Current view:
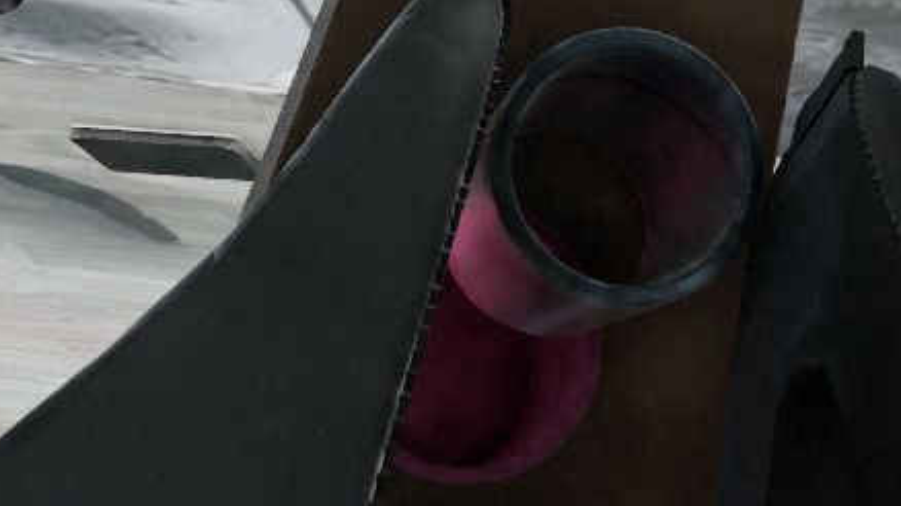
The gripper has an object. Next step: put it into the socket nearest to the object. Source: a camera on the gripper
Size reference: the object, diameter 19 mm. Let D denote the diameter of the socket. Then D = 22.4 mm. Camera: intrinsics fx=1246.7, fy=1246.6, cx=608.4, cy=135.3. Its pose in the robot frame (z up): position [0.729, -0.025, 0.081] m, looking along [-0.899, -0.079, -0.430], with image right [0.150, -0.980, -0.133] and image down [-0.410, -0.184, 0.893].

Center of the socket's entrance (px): (465, 330)
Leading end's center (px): (551, 224)
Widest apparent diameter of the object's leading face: 224 px
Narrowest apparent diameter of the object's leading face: 214 px
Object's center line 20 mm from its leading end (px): (615, 176)
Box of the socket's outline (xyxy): [332, 203, 587, 467]
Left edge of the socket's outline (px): (332, 317)
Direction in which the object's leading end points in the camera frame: [-0.27, 0.24, 0.93]
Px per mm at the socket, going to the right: 11.5
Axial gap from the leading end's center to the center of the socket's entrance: 4.7 mm
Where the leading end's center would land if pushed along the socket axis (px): (532, 239)
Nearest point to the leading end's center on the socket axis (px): (482, 318)
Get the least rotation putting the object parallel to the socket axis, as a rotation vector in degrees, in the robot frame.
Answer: [2, 9, -7]
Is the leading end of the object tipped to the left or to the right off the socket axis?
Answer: Right
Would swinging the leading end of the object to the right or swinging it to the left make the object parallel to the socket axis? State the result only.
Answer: Left
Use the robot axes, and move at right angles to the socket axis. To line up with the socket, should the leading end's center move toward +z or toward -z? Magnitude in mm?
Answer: +z, 9.5 mm
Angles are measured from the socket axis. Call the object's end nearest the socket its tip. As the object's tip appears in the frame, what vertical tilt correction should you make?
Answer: Tip tilted down
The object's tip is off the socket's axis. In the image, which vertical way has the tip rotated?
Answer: Up
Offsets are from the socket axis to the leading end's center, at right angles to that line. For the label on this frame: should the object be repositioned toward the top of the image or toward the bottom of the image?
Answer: Bottom
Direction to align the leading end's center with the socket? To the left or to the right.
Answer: Left
